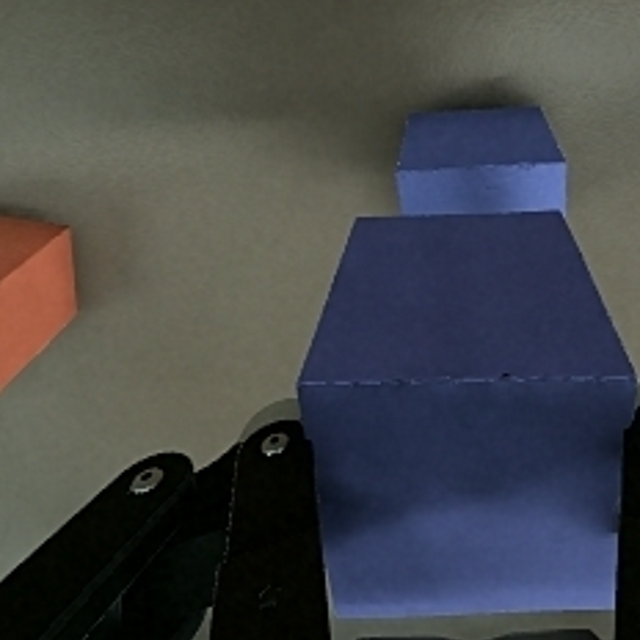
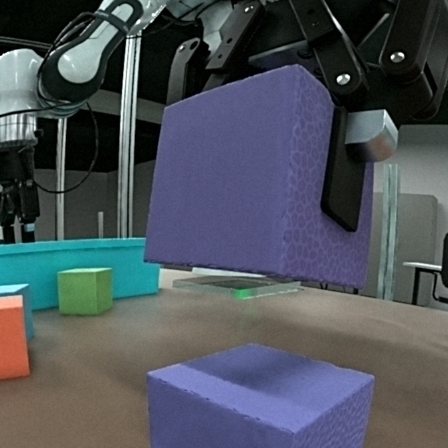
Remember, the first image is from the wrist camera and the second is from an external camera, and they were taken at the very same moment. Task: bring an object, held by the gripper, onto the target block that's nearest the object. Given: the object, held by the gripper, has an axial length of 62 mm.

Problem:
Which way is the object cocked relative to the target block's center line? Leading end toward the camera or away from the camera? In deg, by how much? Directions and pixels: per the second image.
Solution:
6° toward
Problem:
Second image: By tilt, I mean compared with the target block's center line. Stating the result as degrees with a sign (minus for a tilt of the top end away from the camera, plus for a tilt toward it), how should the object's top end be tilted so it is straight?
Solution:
+6°
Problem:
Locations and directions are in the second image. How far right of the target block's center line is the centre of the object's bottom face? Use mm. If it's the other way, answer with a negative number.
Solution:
-5.3
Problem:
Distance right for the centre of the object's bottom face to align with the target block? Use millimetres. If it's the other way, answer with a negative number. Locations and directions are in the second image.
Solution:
5.3
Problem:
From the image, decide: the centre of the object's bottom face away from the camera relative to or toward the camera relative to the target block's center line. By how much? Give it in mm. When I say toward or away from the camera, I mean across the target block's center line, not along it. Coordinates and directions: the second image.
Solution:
9.0 mm away
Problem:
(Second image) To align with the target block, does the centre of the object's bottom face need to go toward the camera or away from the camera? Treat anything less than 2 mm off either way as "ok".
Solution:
toward
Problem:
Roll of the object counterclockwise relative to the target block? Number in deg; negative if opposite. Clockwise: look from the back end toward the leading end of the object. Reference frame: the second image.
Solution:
-1
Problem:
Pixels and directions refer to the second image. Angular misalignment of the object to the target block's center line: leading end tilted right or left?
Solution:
left
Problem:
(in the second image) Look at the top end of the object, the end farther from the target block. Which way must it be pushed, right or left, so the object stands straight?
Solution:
Left
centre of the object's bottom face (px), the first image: (462, 297)
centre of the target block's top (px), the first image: (485, 238)
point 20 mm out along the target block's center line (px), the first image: (489, 274)
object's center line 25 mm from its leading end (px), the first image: (465, 359)
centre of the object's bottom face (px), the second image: (257, 274)
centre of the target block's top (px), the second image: (266, 373)
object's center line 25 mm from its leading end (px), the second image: (264, 206)
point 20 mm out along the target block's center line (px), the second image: (270, 319)
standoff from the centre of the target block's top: 34.2 mm
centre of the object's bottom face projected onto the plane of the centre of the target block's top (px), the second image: (252, 364)
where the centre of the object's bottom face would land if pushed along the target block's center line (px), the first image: (459, 231)
